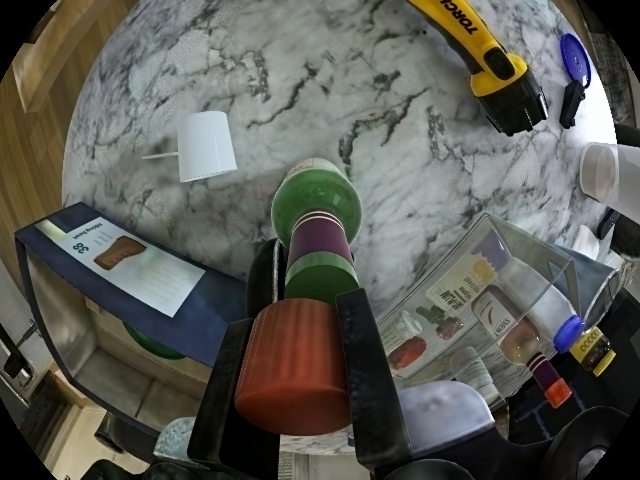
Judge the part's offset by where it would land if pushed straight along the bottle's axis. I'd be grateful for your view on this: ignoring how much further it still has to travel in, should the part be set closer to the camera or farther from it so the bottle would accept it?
closer
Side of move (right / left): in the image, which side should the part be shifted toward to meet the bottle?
Right
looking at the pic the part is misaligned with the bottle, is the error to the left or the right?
to the left
